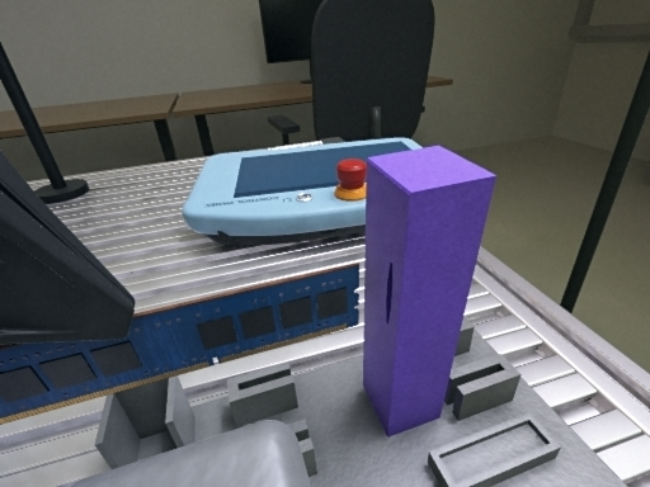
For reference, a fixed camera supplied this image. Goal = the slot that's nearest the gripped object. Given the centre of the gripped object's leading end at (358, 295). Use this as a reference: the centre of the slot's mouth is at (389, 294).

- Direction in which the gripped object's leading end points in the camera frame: [0.95, -0.20, 0.23]
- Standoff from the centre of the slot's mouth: 12.9 mm
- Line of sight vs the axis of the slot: 69°

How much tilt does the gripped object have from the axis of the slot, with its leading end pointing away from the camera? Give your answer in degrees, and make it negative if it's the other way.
0

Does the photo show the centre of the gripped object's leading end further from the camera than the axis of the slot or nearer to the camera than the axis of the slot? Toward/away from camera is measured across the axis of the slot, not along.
Nearer
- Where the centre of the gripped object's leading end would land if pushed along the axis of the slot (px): (389, 287)
